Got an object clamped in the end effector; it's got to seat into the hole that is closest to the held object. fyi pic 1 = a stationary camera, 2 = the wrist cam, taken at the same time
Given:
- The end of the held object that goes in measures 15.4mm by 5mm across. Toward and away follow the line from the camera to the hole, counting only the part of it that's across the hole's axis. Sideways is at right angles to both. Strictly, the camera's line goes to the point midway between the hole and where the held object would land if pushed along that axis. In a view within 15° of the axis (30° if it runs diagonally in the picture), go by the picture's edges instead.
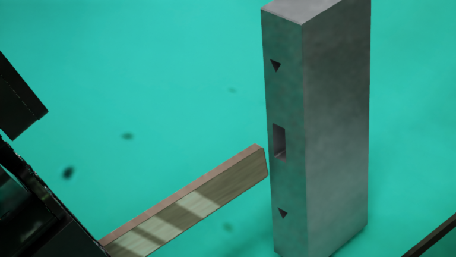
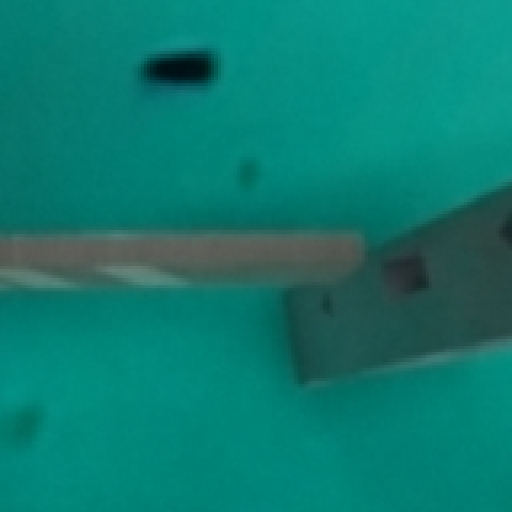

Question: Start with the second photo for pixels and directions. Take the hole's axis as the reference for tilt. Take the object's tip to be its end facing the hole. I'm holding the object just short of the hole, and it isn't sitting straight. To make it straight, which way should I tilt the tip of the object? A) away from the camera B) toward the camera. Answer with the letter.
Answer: A

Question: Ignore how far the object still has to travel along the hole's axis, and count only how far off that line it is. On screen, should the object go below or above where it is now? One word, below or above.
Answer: below

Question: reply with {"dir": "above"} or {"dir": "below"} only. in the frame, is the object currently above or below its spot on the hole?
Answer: {"dir": "above"}

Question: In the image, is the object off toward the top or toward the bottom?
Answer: Top

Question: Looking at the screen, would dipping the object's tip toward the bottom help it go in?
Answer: No

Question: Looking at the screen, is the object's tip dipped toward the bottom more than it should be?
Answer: Yes

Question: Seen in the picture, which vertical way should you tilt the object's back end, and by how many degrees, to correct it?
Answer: Down, 7°

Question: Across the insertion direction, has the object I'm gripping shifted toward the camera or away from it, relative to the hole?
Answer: It has shifted away from the camera.

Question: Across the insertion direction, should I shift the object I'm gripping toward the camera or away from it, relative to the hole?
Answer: I should shift it toward the camera.
